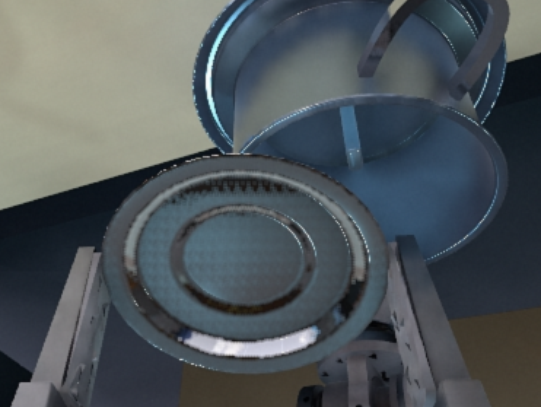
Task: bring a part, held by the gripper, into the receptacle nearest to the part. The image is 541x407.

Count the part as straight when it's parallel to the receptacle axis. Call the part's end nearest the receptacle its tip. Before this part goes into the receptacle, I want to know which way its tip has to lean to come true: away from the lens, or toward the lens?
Toward the lens

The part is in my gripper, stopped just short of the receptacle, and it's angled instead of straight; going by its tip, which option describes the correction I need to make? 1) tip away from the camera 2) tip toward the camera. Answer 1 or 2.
2

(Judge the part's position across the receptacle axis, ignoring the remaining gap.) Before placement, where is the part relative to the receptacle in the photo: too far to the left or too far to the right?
It's too far to the left.

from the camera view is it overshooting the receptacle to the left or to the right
to the left

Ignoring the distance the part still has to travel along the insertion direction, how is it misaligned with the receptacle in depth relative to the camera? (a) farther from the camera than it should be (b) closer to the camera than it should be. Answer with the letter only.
a

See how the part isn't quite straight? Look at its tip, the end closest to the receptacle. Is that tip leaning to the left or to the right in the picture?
Left

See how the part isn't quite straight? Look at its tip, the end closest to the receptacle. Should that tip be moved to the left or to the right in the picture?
Right
